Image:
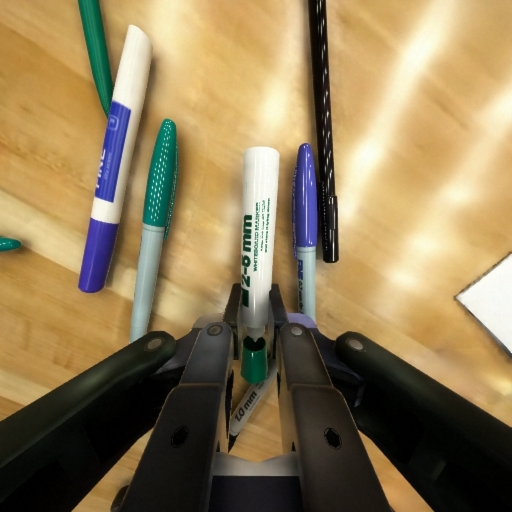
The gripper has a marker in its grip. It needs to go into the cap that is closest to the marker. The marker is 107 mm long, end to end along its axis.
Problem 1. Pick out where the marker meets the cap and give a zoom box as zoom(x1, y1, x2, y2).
zoom(200, 260, 310, 370)
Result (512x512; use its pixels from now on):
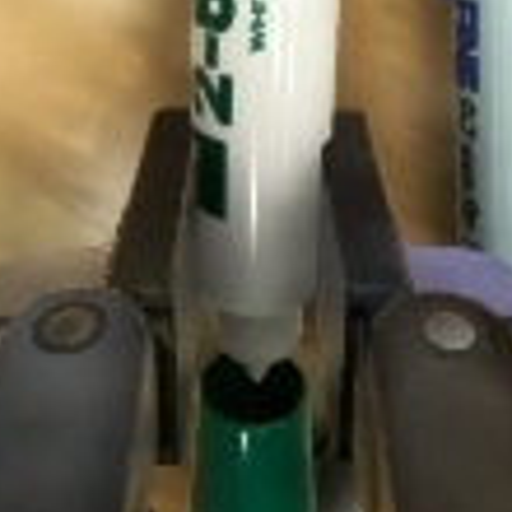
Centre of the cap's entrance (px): (253, 385)
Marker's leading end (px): (256, 378)
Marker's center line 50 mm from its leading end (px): (269, 29)
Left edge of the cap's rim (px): (203, 383)
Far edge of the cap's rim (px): (254, 349)
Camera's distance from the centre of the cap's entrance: 12.0 cm
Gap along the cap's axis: 2.6 mm
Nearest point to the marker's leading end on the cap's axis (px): (253, 369)
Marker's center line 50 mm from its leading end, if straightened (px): (266, 28)
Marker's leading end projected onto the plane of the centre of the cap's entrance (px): (256, 394)
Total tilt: 1°
